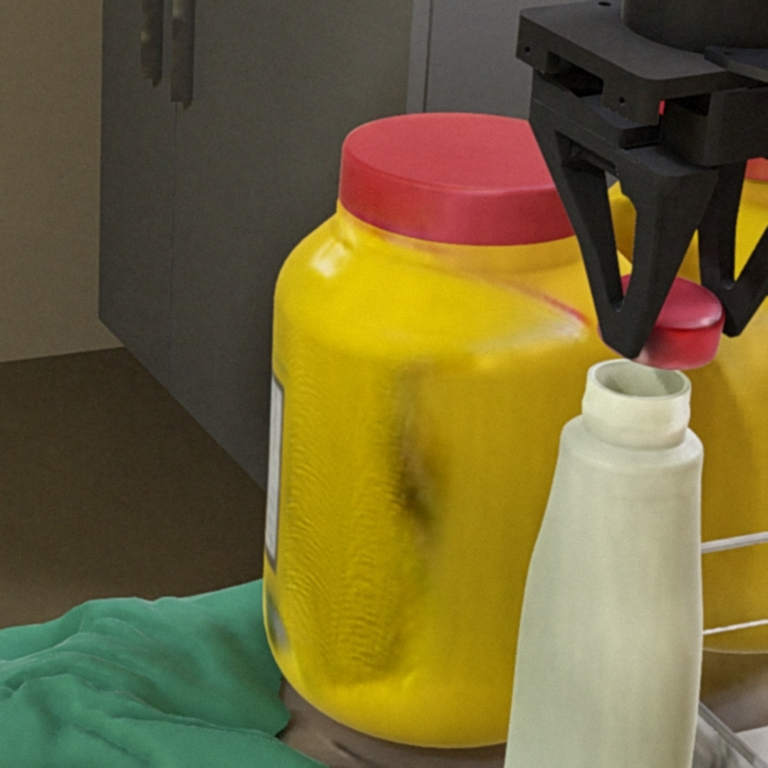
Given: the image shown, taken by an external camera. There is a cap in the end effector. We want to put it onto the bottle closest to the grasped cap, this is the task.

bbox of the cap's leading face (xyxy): [597, 307, 717, 370]
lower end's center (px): x=657, y=338
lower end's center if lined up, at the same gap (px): x=644, y=330
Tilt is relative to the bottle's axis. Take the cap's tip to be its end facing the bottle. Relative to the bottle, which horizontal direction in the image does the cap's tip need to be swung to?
Right
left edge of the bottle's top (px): x=587, y=372
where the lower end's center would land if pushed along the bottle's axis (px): x=651, y=385
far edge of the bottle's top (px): x=641, y=358
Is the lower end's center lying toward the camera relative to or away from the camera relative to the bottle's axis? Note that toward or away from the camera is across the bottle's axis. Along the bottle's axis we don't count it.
toward
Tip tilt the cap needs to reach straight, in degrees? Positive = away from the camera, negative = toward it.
-7°
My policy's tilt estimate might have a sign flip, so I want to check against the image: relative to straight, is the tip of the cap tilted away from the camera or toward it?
The tip is tilted away from the camera.
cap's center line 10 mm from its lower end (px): x=663, y=310
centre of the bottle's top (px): x=639, y=378
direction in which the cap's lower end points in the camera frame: [-0.13, 0.85, 0.52]
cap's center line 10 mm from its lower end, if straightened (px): x=660, y=308
